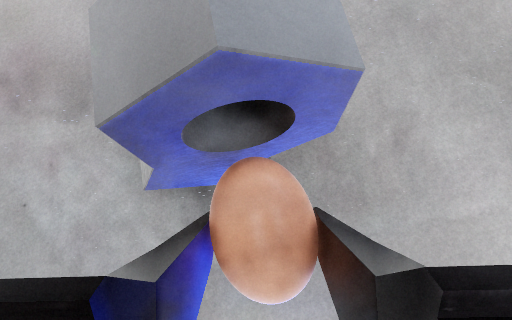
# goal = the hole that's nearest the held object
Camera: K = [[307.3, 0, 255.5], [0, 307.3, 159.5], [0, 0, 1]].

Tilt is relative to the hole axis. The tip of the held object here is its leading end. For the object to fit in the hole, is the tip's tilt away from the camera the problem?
No
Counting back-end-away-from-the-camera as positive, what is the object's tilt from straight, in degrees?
29 degrees
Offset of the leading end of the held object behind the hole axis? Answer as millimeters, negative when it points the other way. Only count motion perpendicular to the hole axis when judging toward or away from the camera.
-7.5
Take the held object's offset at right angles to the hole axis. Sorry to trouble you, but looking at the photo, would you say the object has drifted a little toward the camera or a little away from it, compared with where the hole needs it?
toward
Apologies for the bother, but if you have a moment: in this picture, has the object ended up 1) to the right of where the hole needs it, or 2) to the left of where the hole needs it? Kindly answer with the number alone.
1
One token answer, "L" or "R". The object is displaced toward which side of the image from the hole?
R
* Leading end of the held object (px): [247, 158]
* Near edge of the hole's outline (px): [233, 102]
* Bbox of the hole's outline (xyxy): [181, 100, 295, 152]
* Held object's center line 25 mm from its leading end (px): [260, 217]
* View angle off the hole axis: 66°
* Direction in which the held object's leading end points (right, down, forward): [-0.21, -0.96, -0.19]
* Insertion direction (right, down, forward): [-0.21, -0.93, 0.30]
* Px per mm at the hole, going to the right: 2.3
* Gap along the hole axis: 15.5 mm
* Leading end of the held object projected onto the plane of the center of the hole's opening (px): [239, 122]
